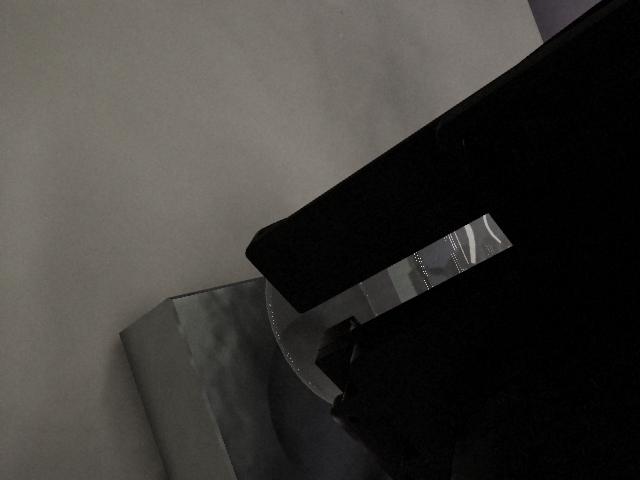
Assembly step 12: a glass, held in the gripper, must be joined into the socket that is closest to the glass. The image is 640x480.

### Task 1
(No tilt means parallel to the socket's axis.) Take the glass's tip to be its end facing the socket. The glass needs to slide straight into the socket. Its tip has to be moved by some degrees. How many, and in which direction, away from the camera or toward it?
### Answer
7 degrees, away from the camera.
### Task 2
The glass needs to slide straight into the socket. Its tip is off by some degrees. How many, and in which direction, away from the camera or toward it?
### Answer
7 degrees, toward the camera.
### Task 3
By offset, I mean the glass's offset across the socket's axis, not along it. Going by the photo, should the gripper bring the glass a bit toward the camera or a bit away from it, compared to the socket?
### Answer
A bit toward the camera, 4 mm.
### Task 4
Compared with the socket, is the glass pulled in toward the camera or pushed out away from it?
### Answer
Pushed out
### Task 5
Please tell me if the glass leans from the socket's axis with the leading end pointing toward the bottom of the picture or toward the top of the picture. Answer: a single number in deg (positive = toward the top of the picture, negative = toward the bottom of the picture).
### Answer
-1
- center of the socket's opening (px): (345, 401)
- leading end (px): (330, 321)
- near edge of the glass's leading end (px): (274, 338)
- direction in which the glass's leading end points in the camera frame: [-0.72, 0.45, 0.53]
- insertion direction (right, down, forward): [-0.65, 0.41, 0.64]
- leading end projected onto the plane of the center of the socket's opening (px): (322, 325)
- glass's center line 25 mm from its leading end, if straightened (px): (376, 298)
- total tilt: 8°
